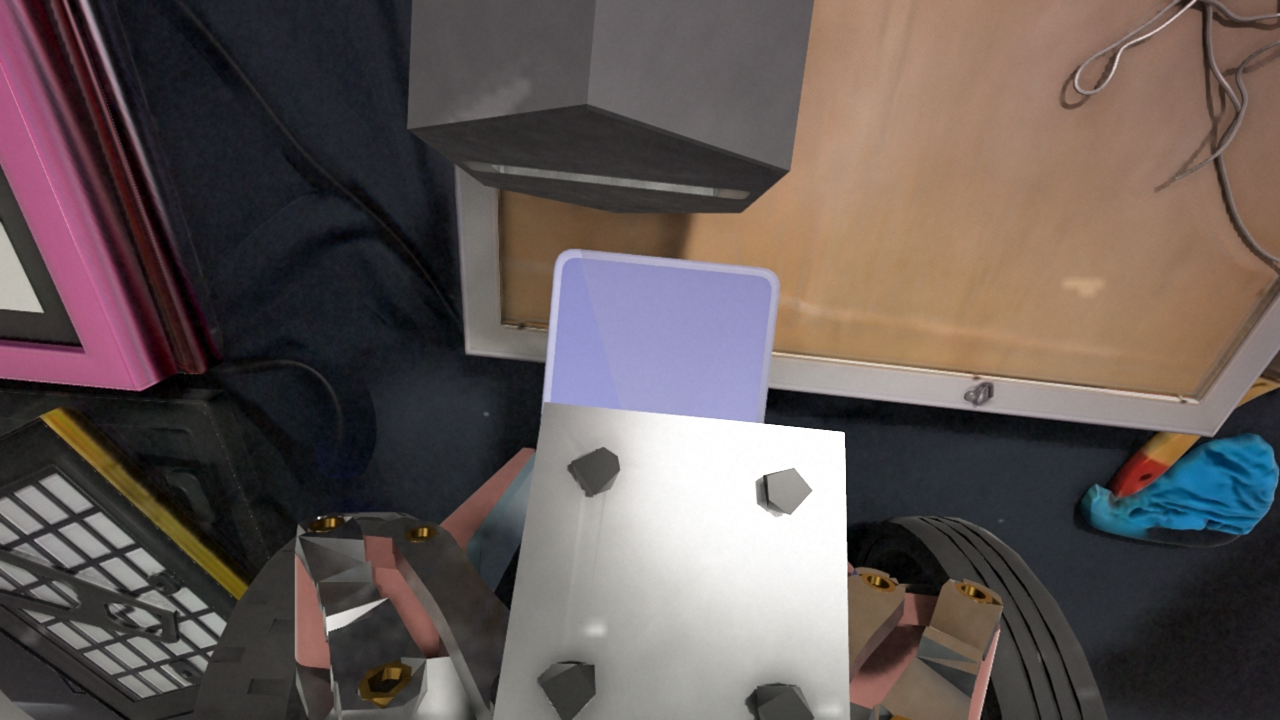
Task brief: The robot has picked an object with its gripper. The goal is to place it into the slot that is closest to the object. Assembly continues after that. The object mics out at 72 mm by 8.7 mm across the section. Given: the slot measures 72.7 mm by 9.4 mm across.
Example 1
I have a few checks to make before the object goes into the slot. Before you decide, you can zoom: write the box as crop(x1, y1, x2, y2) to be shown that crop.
crop(330, 0, 950, 620)
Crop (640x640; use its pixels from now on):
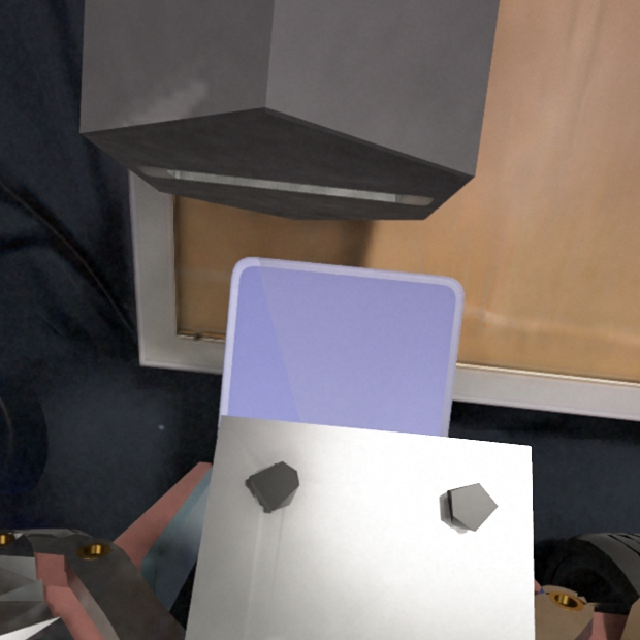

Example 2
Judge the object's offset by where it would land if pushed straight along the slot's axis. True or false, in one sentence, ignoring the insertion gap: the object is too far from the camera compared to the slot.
False, it is not too far from the camera.

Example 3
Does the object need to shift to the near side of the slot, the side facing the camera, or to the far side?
far

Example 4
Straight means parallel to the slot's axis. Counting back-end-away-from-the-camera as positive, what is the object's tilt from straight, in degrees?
-3.4 degrees

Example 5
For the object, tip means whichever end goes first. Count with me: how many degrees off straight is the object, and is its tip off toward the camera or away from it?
3.4 degrees, away from the camera.
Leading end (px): (349, 267)
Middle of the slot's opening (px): (286, 186)
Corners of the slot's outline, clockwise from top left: (165, 169), (404, 195), (399, 202), (174, 178)
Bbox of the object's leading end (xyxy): [239, 254, 461, 280]
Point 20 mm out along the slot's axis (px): (280, 251)
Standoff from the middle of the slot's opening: 22.9 mm
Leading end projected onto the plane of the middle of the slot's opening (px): (357, 192)
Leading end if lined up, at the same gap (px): (279, 261)
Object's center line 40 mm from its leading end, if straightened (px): (335, 393)
